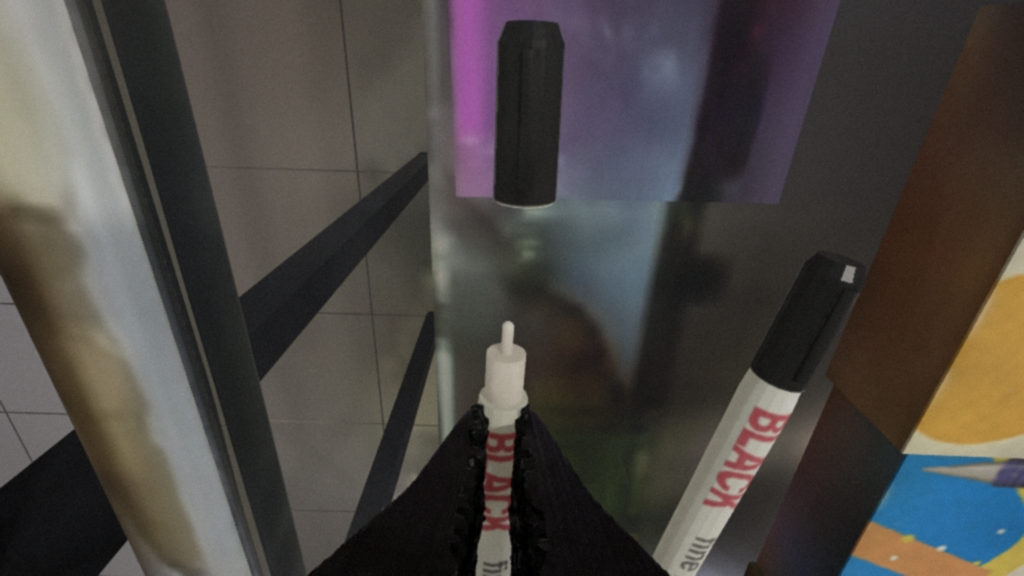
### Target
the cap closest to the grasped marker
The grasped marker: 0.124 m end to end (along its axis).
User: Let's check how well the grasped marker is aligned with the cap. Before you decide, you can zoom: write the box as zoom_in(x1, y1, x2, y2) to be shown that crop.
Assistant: zoom_in(400, 120, 750, 470)
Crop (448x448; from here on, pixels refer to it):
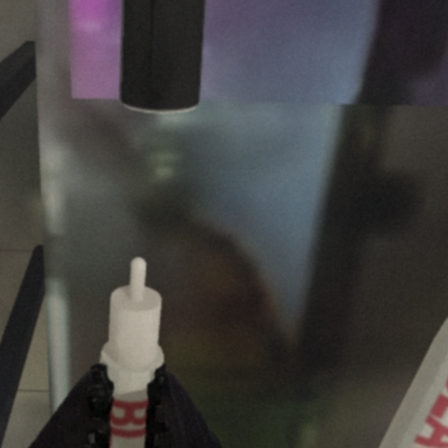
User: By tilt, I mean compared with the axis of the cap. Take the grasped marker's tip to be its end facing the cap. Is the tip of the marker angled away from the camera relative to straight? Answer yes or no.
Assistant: yes
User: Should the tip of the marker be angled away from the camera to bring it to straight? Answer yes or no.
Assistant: no
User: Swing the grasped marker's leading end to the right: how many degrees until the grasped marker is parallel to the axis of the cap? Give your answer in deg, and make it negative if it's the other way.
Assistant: -2
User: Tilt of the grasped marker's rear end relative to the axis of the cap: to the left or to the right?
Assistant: left
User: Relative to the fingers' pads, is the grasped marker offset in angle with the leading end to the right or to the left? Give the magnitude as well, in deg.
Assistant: 0 degrees
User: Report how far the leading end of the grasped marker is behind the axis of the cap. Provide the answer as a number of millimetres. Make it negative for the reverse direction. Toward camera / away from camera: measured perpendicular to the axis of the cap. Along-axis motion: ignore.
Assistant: -1.8
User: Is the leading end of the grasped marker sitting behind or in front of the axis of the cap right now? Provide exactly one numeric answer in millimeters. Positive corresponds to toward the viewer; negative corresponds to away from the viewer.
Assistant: 1.8
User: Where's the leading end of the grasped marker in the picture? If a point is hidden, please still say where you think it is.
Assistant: x=138, y=258
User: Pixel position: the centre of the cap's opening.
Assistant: x=159, y=103
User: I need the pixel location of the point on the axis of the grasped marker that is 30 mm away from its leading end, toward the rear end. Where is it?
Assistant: x=127, y=422
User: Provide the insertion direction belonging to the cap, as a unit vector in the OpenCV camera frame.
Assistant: [0.03, -0.91, -0.42]
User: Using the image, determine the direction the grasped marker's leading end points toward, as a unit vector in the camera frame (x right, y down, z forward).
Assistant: [0.06, -0.92, -0.39]
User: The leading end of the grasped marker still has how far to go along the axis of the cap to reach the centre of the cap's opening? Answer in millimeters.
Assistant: 21.9 mm
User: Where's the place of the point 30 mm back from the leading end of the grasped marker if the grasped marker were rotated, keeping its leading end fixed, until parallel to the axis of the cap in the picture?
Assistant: x=133, y=418
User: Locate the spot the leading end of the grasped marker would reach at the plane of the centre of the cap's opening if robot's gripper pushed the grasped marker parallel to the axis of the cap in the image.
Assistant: x=143, y=106
